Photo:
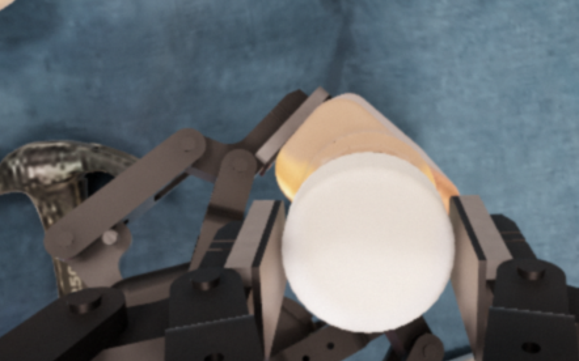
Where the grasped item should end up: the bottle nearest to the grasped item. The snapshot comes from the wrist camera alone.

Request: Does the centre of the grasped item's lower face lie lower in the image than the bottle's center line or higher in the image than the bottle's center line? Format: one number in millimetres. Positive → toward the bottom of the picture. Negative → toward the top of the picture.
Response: 2
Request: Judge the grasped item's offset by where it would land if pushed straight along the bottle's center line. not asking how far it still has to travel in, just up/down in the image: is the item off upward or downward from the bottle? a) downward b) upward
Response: a
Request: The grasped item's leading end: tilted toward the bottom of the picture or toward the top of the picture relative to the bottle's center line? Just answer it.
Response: up
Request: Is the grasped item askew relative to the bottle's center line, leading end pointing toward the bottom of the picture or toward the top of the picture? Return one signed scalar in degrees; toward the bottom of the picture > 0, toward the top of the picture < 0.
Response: -9
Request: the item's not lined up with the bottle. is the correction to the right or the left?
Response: to the right
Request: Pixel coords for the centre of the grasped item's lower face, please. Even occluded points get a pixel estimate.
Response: x=368, y=229
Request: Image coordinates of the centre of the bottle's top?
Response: x=369, y=207
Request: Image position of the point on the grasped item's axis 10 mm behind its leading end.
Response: x=368, y=245
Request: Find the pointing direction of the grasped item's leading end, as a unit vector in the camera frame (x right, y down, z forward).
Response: [-0.05, -0.19, 0.98]
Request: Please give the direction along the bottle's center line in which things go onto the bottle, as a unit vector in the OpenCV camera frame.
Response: [-0.05, -0.04, 1.00]
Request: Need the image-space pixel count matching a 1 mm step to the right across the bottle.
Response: 3.5
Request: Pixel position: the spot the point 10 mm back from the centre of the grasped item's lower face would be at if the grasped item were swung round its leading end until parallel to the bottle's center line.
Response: x=368, y=239
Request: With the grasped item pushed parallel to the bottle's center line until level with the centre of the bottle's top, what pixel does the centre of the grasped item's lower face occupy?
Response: x=367, y=214
